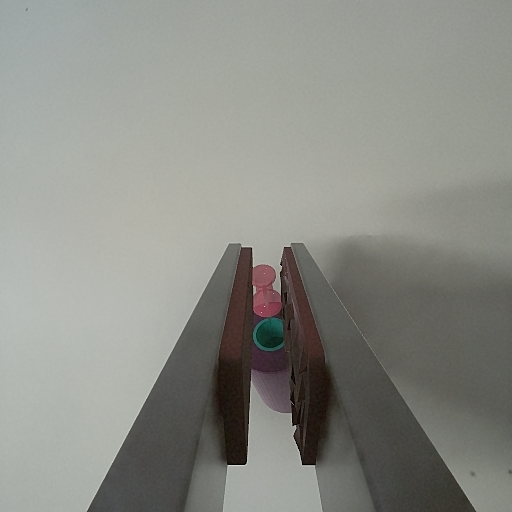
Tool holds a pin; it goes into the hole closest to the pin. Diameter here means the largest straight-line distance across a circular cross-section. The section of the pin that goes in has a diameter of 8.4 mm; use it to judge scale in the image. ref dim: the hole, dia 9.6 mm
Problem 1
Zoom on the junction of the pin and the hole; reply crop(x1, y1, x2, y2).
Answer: crop(200, 240, 330, 370)
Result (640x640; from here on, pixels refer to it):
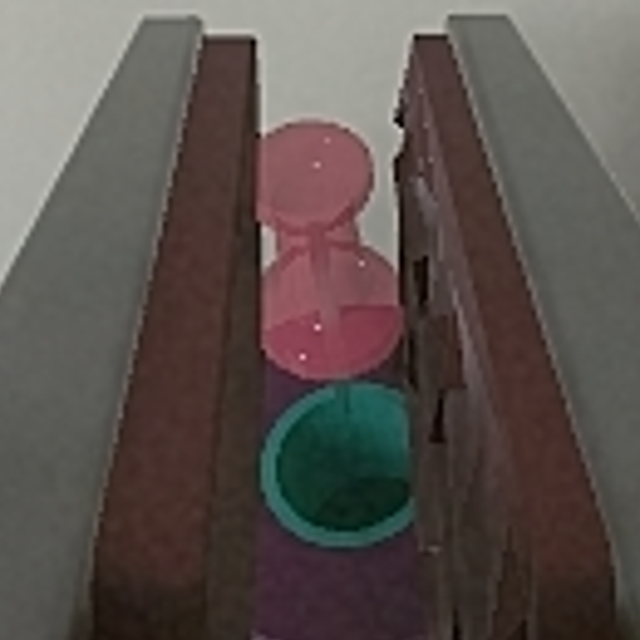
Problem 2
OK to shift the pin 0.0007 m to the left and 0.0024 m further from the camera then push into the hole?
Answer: Not yet. That move goes the wrong way. Tilt the pin's back end 5° to the left, pivoting on its leading end. Move the pin 0.0007 m to the left and 0.0024 m nearer to the camera. Then slide it straight in.
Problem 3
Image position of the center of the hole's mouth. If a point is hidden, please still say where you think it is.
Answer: [349, 460]
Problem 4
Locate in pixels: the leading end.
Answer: [347, 414]
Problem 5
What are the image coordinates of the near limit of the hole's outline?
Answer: [371, 527]
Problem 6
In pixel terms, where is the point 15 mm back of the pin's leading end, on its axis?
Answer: [322, 269]
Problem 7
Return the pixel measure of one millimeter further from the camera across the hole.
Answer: 14.1
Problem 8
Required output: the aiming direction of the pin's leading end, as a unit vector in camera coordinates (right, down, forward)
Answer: [0.13, 0.72, 0.69]
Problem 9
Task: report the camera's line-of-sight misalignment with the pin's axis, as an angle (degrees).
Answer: 32
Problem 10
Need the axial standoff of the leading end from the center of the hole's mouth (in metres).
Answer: 0.0012
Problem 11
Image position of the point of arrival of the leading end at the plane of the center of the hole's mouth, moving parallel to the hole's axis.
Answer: [350, 425]
